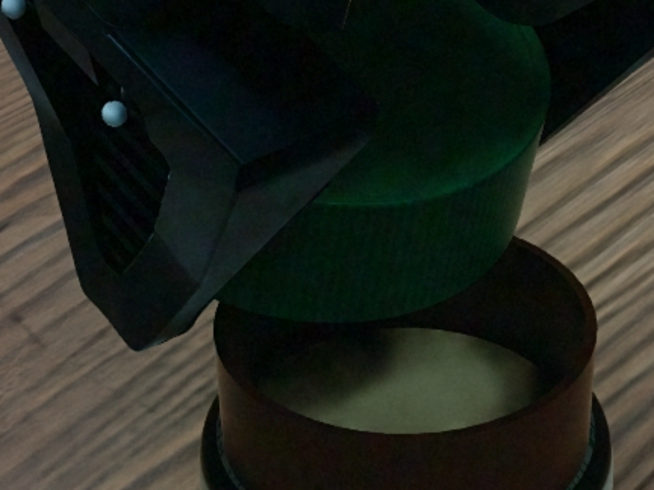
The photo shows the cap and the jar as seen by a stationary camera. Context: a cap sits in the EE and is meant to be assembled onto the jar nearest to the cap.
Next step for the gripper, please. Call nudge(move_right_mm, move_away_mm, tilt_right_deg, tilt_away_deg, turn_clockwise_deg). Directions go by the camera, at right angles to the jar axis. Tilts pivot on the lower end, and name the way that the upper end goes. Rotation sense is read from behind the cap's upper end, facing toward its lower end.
nudge(14.3, -17.2, -9, 11, 0)
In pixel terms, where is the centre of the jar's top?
(404, 318)
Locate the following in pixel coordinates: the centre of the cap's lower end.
(308, 162)
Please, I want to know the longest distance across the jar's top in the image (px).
380
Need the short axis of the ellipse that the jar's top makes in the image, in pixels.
224
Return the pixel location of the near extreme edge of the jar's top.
(412, 442)
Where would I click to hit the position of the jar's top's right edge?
(597, 314)
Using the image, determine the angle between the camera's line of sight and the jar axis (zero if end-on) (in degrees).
54.1
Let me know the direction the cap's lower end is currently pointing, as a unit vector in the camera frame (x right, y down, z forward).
[-0.14, 0.67, 0.73]
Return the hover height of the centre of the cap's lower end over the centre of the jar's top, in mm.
18
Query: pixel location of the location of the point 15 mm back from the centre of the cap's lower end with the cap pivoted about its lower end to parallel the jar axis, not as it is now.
(304, 77)
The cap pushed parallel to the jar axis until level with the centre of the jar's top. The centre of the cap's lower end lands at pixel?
(312, 259)
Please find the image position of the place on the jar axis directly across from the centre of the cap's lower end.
(404, 219)
